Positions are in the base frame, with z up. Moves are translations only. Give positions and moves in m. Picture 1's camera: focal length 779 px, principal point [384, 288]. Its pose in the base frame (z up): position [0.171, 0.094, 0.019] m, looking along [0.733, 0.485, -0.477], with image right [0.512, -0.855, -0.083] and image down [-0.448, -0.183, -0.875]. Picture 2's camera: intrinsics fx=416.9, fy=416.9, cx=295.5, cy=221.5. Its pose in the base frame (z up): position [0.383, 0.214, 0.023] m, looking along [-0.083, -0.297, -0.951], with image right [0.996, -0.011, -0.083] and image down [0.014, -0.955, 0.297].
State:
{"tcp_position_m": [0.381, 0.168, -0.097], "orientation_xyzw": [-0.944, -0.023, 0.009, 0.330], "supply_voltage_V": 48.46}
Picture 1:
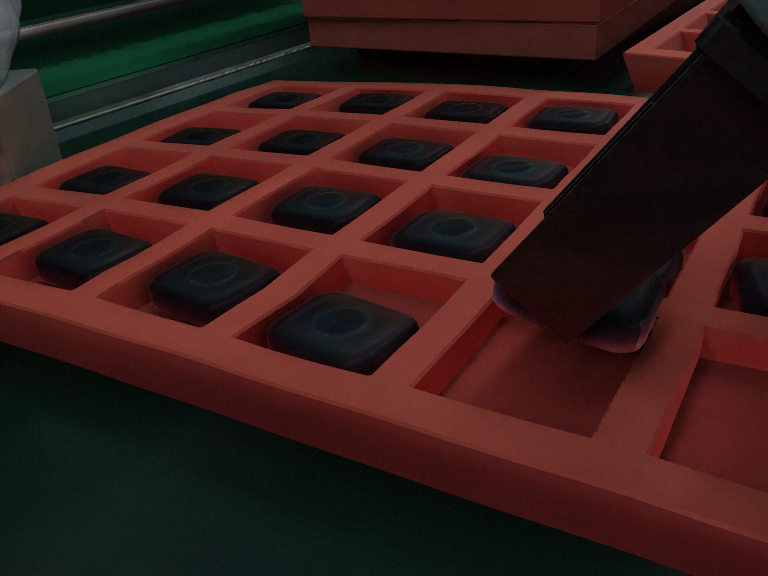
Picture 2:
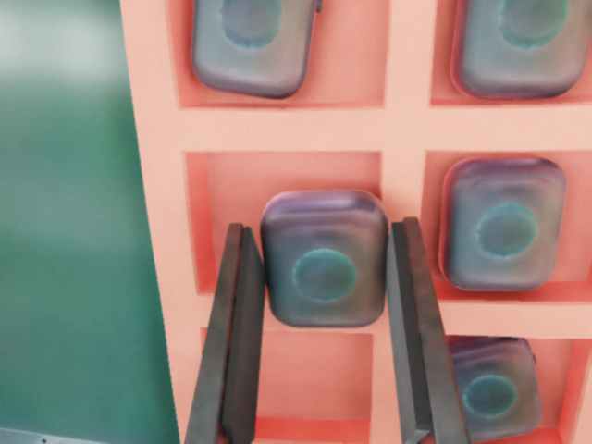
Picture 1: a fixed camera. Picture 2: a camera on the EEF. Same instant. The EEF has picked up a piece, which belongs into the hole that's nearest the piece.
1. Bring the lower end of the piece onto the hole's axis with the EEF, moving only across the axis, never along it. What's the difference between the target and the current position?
[-0.015, 0.005, 0.000]
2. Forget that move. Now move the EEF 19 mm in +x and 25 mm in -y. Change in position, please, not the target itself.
[0.019, -0.025, 0.000]
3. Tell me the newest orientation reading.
[-0.944, -0.023, 0.009, 0.330]
